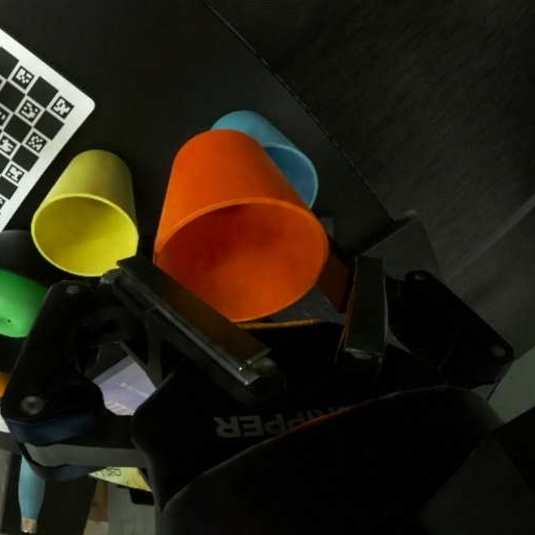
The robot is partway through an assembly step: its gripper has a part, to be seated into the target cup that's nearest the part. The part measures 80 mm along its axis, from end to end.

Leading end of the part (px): (220, 171)
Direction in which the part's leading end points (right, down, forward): [-0.08, -0.60, 0.80]

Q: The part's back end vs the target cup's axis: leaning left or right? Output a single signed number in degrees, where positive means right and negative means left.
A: -1.3
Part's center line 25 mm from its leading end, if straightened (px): (226, 195)
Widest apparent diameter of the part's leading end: 95 px
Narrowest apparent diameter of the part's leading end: 80 px
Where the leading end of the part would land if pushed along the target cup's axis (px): (219, 166)
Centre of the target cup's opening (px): (263, 196)
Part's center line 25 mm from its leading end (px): (225, 195)

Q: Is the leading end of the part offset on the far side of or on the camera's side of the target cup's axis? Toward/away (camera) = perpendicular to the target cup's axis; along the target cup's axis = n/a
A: Camera's side

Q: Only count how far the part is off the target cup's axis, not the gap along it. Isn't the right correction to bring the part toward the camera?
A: No
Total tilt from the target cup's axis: 1.3 degrees
